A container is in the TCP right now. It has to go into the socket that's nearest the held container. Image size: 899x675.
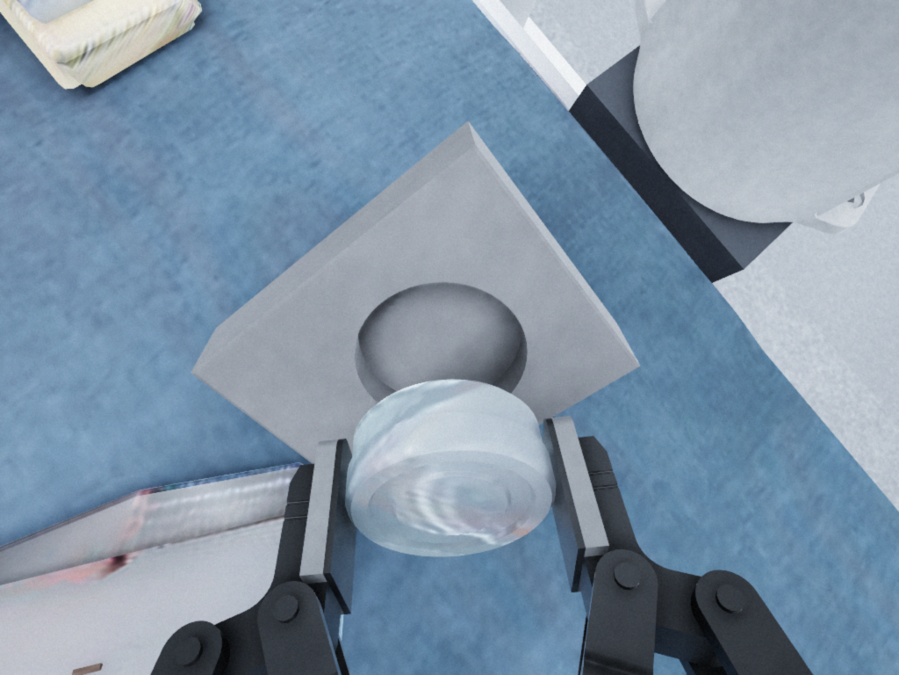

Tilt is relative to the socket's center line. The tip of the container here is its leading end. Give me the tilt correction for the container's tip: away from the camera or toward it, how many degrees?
Away from the camera, 10°
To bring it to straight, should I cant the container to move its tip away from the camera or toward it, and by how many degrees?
Tip away from the camera, 10°
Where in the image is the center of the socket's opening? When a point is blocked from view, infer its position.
(441, 359)
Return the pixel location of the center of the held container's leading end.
(446, 438)
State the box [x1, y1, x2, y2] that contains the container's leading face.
[355, 376, 536, 487]
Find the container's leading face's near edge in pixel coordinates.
(443, 376)
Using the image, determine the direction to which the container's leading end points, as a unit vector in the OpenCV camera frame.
[-0.07, -0.68, 0.73]
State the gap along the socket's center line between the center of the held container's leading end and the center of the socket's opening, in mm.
37.2 mm
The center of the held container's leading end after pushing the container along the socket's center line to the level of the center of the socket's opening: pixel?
(442, 360)
